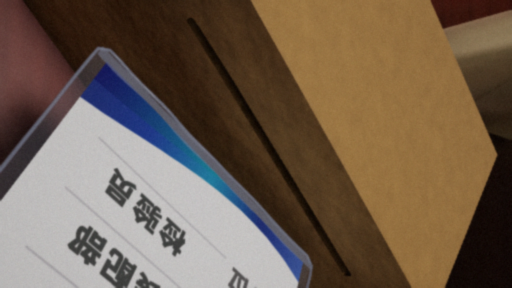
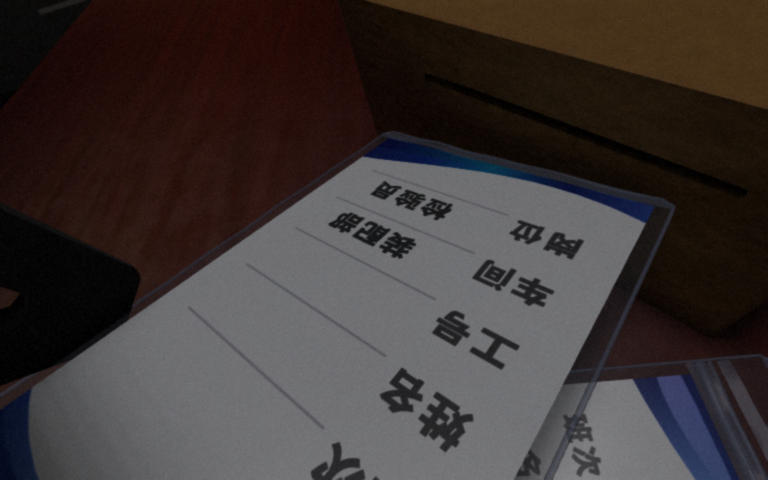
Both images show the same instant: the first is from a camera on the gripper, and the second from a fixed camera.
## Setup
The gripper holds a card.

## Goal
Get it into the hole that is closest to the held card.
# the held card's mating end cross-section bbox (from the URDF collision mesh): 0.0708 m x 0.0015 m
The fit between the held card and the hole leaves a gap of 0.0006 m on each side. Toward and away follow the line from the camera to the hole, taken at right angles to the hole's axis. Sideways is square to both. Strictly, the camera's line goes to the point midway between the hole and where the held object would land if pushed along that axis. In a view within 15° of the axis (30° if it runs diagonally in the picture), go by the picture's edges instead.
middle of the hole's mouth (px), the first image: [277, 160]
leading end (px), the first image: [218, 162]
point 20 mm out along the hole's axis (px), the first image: [229, 222]
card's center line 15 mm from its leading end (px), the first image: [197, 212]
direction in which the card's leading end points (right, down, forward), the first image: [0.24, -0.64, 0.73]
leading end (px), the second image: [502, 159]
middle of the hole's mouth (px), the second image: [549, 121]
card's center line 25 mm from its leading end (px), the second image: [444, 216]
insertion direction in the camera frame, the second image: [0.69, -0.67, 0.27]
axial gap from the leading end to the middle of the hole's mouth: 7 mm
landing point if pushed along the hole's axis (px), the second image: [521, 140]
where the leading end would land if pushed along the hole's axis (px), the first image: [236, 142]
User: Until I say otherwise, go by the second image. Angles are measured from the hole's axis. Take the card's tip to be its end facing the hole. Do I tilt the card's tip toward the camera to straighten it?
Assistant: Yes.
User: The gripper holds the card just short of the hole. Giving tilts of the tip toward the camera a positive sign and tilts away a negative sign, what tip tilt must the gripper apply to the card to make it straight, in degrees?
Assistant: +16°
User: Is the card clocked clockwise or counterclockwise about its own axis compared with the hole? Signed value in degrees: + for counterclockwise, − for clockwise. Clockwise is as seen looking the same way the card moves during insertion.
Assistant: 6
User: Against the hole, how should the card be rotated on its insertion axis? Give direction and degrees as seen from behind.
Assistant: Clockwise 6°
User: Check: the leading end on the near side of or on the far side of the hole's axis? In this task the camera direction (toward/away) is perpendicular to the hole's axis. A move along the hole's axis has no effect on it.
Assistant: far side
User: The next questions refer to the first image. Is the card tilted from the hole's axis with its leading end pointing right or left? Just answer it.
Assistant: left
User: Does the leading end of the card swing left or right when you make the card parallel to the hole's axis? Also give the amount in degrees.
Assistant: 13° right
